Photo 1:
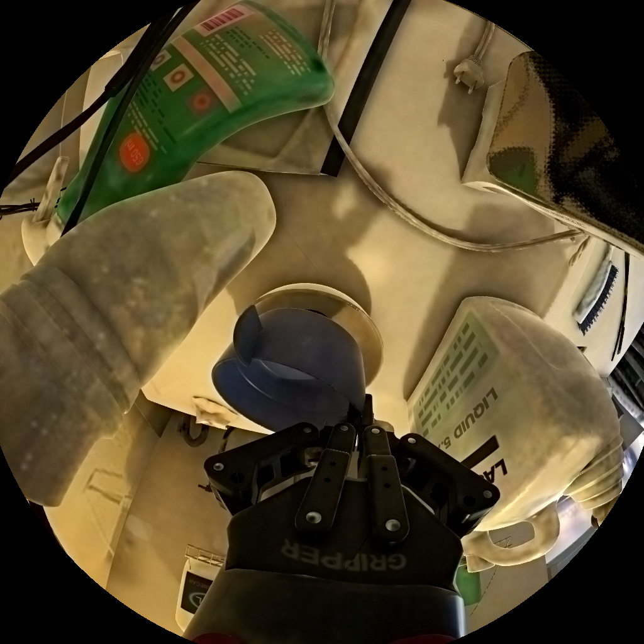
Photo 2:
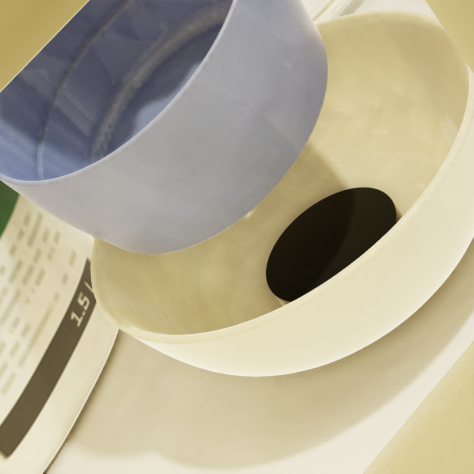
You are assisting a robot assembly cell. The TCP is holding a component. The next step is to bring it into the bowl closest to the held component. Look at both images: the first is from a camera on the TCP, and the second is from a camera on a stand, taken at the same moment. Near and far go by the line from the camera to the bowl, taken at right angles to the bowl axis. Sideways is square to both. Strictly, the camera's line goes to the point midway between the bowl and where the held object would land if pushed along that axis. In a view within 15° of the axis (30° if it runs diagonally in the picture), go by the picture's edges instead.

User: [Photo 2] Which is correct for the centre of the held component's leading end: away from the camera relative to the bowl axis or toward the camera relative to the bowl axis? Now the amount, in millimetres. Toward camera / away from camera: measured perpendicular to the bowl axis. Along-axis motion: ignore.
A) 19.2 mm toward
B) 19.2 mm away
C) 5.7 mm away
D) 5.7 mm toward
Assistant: B
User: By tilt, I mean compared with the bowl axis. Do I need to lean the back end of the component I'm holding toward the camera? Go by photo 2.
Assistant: No.
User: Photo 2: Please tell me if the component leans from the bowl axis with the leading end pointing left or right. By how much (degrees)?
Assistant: right, 7 deg
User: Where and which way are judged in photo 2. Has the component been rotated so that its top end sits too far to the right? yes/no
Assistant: no
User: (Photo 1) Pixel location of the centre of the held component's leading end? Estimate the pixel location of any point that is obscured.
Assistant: (303,353)
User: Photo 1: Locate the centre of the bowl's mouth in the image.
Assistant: (306,359)
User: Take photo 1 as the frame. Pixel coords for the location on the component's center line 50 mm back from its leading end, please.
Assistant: (283,407)
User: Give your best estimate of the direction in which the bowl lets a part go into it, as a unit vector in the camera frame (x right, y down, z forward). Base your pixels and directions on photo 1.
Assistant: [0.06, -0.58, 0.81]
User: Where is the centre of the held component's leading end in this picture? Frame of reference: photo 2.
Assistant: (206,128)
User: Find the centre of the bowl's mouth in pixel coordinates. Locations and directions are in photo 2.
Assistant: (272,167)
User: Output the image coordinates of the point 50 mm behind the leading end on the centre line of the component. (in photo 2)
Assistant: (107,36)
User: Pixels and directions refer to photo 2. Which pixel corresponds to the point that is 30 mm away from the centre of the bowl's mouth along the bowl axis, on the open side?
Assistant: (219,99)
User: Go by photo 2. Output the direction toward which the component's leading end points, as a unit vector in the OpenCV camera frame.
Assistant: [0.58, 0.50, 0.64]
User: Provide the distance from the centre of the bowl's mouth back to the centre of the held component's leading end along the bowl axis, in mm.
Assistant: 15.0 mm
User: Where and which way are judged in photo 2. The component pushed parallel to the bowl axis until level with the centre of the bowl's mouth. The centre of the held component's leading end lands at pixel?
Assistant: (232,160)
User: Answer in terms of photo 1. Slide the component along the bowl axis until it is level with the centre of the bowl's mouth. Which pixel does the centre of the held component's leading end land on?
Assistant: (305,341)
